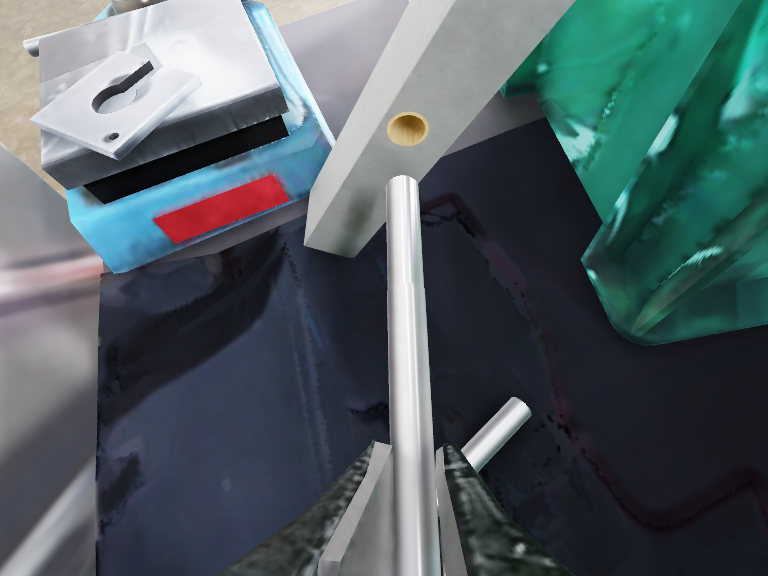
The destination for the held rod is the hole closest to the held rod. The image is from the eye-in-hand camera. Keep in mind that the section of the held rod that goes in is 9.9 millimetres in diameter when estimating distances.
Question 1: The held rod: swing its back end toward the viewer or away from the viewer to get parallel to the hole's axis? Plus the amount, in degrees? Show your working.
Leading end at (401, 184)
50 mm back along its center line: (408, 343)
If it were straight, that would be at (405, 337)
The difference has a component of 7.5 px away from the viewer
At about 1.37 px/mm, that's 7.5 / 1.37 = 5.5 mm
Its back end leans asin(5.5 / 50) = 6° that way, so its leading end points toward the viewer
So: 6° toward
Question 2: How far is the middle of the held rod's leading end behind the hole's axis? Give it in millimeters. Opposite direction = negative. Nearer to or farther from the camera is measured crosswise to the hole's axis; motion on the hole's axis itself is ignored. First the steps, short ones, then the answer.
Leading end at (401, 184), hole at (407, 129)
Gap along the axis ≈ 21.8 mm
Pushed straight in, it lands at (401, 134)
Its miss has a component of 4.1 px away from the viewer
Scale that way ≈ 2.46 px/mm
Offset = 4.1 / 2.46 = 1.7 mm
So: 1.7
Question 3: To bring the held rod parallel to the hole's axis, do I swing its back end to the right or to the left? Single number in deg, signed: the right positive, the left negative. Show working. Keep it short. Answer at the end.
Leading end at (401, 184)
50 mm back along its center line: (408, 343)
If it were straight, that would be at (405, 337)
The difference has a component of 2.7 px to the right
At about 3.93 px/mm, that's 2.7 / 3.93 = 0.7 mm
Its back end leans asin(0.7 / 50) = 1° that way, so its leading end points to the left
So: -1
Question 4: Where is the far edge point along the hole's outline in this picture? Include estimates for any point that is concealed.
(408, 143)
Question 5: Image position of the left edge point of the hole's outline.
(390, 130)
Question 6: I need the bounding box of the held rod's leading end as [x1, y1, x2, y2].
[385, 173, 418, 193]
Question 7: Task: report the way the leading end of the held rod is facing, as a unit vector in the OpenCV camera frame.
[-0.01, -0.93, 0.37]
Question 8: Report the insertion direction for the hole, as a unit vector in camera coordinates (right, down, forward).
[0.01, -0.88, 0.47]
